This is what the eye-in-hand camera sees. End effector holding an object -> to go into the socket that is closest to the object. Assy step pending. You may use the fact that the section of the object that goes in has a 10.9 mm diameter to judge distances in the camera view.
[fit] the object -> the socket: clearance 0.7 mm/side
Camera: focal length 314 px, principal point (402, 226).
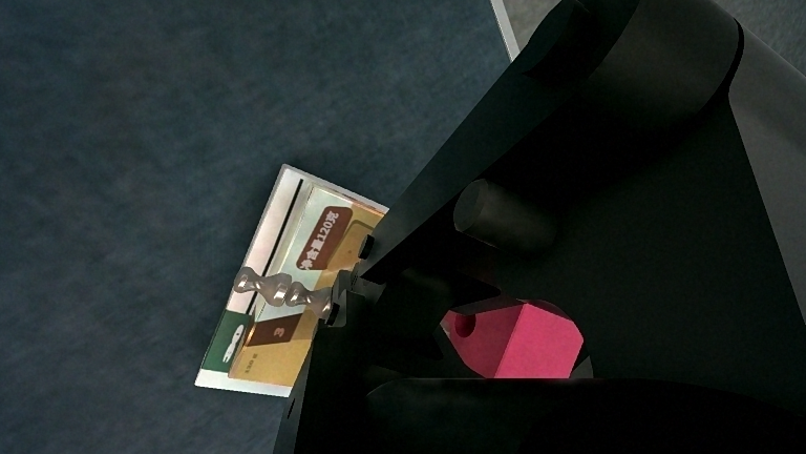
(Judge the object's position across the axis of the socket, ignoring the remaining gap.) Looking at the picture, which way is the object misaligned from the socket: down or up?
Down
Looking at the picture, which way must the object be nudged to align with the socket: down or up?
Up
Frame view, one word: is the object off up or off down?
down
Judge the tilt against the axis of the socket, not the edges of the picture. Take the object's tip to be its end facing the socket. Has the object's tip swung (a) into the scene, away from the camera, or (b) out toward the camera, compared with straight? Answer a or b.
b
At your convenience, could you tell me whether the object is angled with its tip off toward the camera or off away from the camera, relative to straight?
Toward
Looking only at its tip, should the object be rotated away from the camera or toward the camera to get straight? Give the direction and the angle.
Away from the camera, 2°
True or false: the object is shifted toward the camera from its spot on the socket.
False
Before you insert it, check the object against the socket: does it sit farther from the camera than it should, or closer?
Farther
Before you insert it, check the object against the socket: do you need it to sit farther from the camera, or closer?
Closer
